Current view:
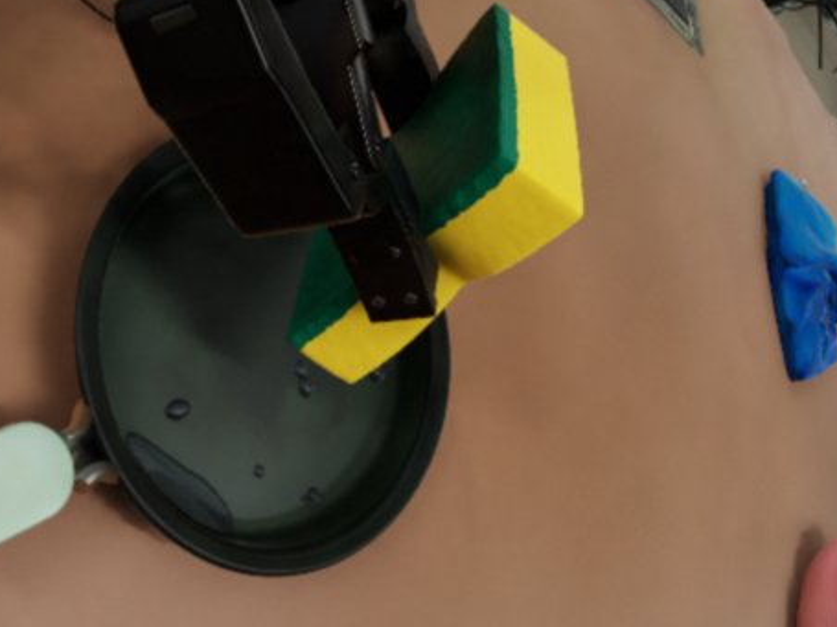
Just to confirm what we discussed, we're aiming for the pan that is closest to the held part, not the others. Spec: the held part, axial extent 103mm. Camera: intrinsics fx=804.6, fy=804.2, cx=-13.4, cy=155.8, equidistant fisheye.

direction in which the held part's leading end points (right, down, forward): [-0.24, 0.58, 0.78]
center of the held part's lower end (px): (337, 278)
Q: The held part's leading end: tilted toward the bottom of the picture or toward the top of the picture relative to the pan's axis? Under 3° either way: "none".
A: down
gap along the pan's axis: 18.7 mm
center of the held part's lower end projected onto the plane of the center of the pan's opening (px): (305, 290)
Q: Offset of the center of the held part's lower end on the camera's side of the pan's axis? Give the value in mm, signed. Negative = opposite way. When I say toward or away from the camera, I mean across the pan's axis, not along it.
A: -11.7
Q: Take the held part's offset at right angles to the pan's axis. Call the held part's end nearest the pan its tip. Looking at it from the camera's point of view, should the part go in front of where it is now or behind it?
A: front
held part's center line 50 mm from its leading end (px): (427, 198)
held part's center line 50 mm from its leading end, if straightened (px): (440, 236)
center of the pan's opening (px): (293, 339)
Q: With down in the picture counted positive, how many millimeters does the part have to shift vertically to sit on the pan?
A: 15.2 mm
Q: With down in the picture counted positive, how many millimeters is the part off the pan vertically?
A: -15.2 mm
